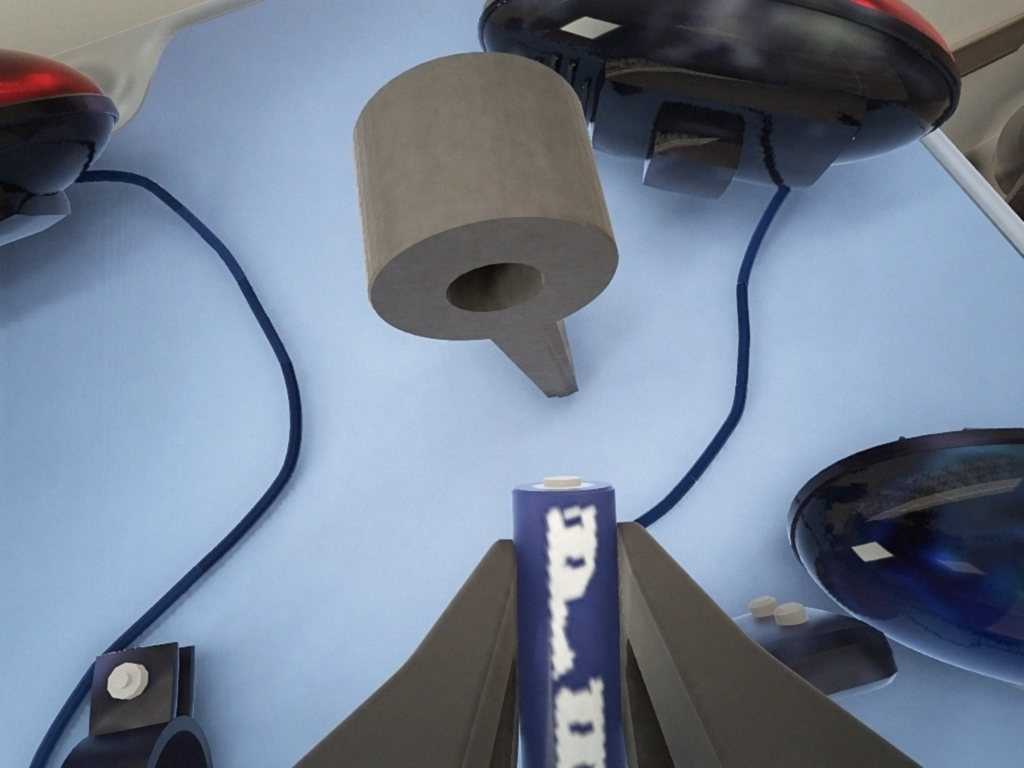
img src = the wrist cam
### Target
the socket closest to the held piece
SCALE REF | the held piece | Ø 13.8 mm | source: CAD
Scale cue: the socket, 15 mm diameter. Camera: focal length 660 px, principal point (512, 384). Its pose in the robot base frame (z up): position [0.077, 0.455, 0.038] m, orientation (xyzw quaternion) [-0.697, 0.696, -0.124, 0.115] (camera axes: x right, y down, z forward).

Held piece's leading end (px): (562, 477)
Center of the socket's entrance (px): (495, 288)
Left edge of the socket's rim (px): (446, 298)
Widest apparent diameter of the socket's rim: 101 px
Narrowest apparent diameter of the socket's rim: 47 px
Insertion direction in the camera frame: [-0.17, -0.93, 0.33]
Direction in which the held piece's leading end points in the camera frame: [-0.04, -1.00, 0.05]
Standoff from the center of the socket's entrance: 3.0 cm
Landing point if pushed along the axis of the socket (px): (523, 279)
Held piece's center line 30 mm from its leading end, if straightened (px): (609, 723)

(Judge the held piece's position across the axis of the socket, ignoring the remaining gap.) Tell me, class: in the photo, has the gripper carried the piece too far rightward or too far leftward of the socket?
It has carried it too far rightward.

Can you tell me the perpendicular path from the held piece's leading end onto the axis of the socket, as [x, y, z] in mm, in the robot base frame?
[-0.7, 4.2, -1.6]

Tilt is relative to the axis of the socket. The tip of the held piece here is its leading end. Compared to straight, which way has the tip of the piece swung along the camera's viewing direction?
Toward the camera

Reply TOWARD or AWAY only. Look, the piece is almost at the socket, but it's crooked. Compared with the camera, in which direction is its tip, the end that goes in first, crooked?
TOWARD

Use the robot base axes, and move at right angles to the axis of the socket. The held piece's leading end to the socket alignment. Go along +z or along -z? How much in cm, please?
-z, 0.2 cm

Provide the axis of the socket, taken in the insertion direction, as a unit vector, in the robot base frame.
[0.99, 0.16, 0.00]

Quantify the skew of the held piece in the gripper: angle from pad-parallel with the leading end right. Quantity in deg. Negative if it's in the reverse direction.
-1

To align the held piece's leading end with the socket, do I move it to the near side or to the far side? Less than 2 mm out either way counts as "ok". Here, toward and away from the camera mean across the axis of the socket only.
ok

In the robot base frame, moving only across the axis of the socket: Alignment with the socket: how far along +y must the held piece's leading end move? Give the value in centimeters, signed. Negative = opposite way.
0.4

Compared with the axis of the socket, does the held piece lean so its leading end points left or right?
Right

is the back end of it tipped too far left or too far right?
left
